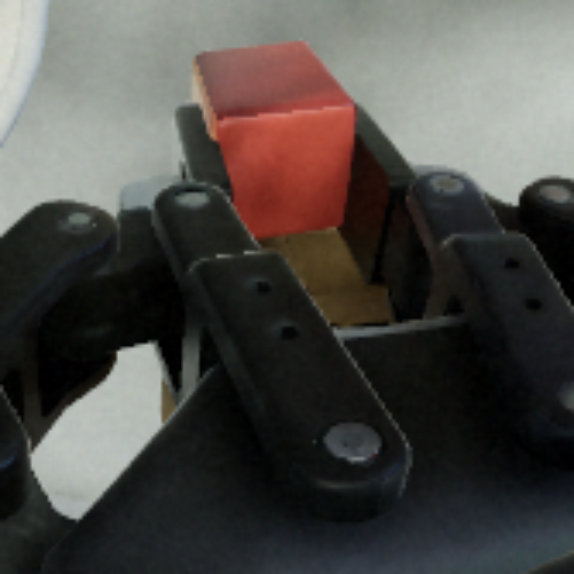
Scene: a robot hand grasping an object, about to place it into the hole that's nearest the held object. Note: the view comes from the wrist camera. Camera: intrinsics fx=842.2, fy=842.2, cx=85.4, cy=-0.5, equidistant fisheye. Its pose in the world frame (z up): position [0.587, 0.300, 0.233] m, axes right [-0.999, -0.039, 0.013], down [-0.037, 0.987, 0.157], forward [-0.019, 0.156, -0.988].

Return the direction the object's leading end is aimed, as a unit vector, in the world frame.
[-0.10, 0.99, -0.11]
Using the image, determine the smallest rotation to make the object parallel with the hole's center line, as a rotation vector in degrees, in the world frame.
[7, 0, -5]
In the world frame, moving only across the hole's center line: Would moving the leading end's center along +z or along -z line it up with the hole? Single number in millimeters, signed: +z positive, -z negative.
13.3
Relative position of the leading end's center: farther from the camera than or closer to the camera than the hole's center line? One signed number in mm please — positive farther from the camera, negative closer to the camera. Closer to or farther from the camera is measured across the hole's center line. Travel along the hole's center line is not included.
5.6
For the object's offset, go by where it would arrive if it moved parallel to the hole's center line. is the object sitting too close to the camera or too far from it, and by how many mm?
too far from the camera, 5.6 mm
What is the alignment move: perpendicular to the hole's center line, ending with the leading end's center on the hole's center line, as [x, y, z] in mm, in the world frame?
[-21.8, -0.3, 13.3]
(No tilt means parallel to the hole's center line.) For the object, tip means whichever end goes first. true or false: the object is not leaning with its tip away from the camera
false
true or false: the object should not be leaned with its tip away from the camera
true
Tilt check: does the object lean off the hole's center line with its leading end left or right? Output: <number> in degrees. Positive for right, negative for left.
3
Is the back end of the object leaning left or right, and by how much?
Left, 3°
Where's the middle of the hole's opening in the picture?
(376, 268)
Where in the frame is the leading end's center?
(265, 196)
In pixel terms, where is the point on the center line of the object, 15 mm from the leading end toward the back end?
(267, 131)
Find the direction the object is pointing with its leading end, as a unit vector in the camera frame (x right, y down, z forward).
[0.06, 0.96, 0.27]
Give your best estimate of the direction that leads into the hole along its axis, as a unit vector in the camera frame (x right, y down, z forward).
[-0.02, 0.99, 0.16]
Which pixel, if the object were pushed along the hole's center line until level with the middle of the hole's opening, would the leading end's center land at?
(260, 245)
